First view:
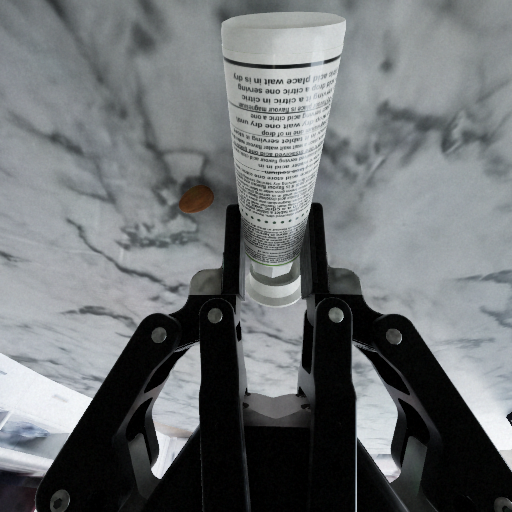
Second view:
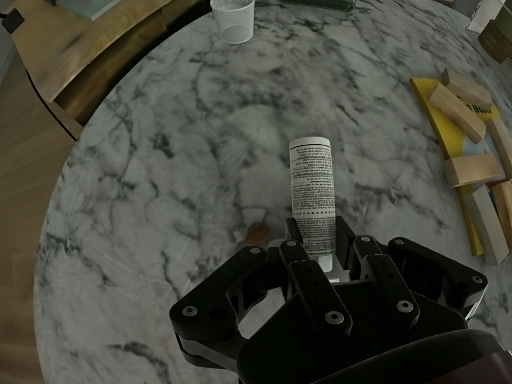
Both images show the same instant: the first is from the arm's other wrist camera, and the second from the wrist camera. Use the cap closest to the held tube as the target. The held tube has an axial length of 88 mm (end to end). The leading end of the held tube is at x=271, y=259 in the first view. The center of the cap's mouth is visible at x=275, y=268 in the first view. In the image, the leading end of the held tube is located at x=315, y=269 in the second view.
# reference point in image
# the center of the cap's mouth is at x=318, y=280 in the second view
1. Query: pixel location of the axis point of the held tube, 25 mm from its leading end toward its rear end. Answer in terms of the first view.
x=273, y=224
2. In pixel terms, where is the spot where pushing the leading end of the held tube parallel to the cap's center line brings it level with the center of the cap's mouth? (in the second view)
x=315, y=280
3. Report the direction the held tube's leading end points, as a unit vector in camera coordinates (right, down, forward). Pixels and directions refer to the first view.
[0.03, 0.63, 0.78]
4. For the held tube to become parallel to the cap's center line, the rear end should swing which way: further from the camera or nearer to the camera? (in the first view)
further
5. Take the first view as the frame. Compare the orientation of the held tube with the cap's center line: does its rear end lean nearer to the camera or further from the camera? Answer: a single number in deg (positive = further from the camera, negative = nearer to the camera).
-13
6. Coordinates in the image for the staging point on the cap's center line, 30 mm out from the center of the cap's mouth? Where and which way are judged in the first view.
x=276, y=220
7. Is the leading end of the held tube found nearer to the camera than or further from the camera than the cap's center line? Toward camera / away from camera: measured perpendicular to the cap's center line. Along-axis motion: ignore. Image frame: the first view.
nearer
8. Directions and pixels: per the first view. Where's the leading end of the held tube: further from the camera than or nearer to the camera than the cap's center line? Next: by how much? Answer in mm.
2.0 mm nearer
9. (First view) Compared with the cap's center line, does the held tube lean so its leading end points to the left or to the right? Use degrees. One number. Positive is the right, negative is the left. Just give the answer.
-1
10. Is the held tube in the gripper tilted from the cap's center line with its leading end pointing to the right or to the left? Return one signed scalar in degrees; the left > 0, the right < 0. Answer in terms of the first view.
1
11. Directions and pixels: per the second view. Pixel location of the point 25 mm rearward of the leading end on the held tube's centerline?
x=314, y=233
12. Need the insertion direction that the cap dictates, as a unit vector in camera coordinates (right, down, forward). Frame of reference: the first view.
[0.03, 0.79, 0.61]
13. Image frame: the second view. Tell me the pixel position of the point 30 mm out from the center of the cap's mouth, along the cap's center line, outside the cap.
x=315, y=237
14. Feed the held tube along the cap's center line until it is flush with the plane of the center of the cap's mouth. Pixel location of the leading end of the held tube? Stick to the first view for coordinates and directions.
x=271, y=270
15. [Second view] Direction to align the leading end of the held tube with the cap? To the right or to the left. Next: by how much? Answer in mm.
1.6 mm right
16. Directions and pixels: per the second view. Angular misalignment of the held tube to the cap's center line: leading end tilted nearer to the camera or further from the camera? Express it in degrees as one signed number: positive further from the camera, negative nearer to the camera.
13
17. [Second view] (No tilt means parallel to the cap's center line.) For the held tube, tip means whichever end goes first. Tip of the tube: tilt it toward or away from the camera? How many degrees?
Toward, 13°
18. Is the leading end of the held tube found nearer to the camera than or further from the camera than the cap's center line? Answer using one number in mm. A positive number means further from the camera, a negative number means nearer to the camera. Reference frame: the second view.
-2.2
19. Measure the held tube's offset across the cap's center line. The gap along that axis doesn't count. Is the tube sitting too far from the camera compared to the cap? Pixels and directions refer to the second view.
No
